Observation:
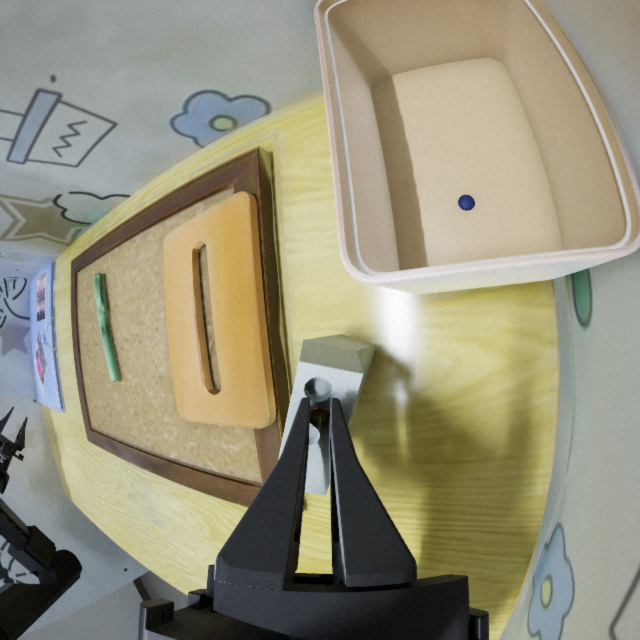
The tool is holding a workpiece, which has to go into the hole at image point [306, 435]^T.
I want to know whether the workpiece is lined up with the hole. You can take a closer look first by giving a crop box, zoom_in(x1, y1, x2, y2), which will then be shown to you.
zoom_in(270, 360, 390, 480)
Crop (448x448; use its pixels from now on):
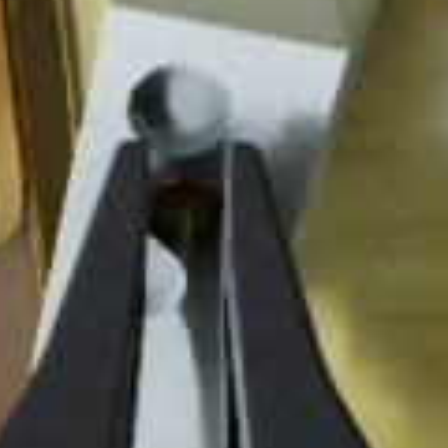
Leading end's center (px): x=186, y=203
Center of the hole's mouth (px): x=137, y=280
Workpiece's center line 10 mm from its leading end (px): x=185, y=257
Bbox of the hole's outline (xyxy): [89, 240, 186, 318]
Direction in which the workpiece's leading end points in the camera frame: [0.01, -0.38, 0.92]
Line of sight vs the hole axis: 35°
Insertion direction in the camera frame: [0.00, -0.23, 0.97]
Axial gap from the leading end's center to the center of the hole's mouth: 3.1 mm
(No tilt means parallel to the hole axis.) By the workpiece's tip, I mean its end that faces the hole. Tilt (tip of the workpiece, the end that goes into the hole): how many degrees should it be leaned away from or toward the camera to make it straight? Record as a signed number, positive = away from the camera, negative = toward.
9°
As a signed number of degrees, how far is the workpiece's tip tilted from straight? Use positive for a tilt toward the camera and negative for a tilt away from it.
+9°
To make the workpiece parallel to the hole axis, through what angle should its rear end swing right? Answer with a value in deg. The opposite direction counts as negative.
0
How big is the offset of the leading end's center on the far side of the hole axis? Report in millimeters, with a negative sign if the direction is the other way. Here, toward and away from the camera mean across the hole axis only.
-14.0
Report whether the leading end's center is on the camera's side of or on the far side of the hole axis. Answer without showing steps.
Camera's side
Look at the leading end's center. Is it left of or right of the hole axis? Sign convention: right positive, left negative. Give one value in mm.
5.7
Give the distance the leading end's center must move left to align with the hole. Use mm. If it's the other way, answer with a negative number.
5.7
